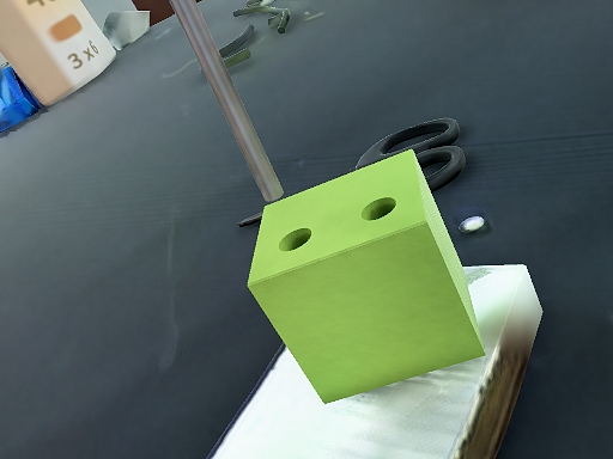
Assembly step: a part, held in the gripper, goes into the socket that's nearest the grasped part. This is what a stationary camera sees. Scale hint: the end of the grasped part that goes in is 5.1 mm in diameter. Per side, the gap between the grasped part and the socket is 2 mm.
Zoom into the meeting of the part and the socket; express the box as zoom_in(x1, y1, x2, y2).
zoom_in(170, 80, 380, 290)
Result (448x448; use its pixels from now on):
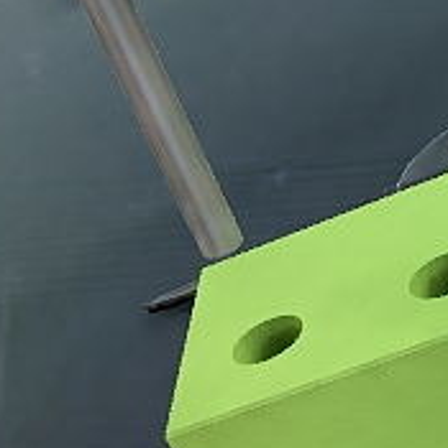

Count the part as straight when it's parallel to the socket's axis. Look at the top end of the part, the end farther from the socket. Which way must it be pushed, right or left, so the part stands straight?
Left

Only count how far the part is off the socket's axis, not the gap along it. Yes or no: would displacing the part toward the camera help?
Yes

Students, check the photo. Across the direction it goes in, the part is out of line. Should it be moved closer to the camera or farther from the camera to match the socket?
Closer

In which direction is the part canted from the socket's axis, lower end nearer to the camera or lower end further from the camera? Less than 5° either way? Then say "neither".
neither

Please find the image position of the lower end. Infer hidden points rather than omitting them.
[223, 247]

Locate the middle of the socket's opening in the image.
[267, 339]

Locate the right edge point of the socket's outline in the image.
[301, 320]

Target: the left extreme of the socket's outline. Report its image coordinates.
[232, 359]

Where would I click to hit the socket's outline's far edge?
[258, 323]

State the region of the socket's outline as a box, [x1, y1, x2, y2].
[231, 314, 303, 365]

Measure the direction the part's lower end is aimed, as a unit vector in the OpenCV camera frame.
[0.36, 0.81, 0.46]

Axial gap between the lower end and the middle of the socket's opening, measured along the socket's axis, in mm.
11.3 mm

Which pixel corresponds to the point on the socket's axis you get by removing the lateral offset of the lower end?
[223, 263]

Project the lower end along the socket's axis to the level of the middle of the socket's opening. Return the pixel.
[266, 322]

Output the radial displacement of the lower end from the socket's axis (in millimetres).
3.9
